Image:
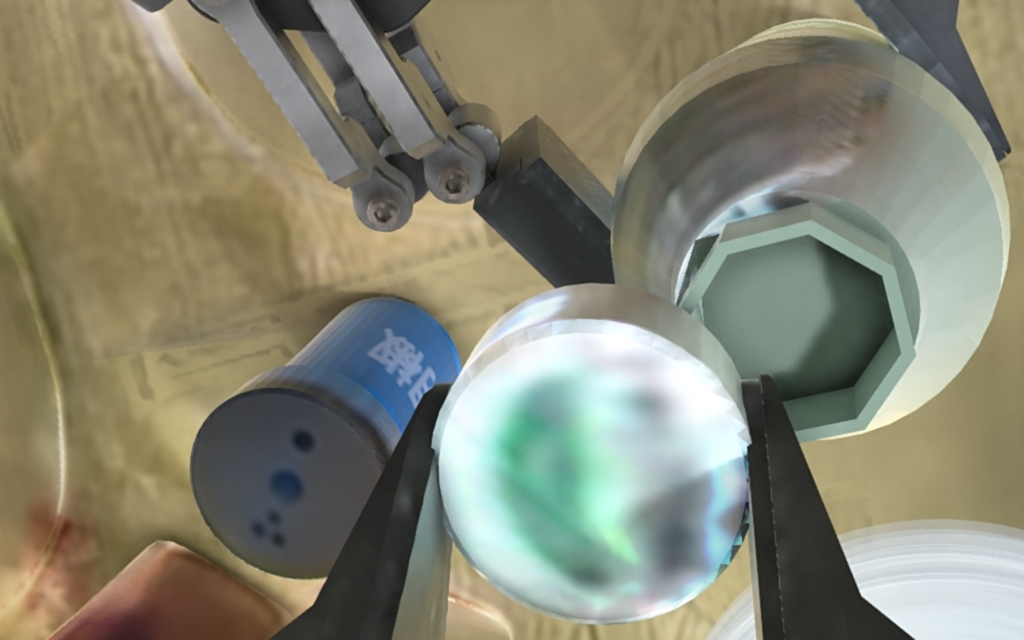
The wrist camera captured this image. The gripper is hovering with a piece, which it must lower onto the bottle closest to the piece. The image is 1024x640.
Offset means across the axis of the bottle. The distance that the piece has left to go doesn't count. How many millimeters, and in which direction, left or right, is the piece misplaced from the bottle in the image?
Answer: 16.4 mm, left
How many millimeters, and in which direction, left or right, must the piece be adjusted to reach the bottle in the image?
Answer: 16.4 mm, right
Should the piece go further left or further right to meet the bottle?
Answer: right
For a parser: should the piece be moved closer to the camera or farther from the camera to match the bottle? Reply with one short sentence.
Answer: It should be moved closer to the camera.
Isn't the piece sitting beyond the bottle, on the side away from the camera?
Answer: Yes
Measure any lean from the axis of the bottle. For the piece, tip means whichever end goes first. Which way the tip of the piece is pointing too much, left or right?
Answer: It points too much to the left.
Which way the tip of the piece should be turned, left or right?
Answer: It should be turned to the right.
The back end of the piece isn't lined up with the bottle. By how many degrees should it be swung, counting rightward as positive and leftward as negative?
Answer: -6°
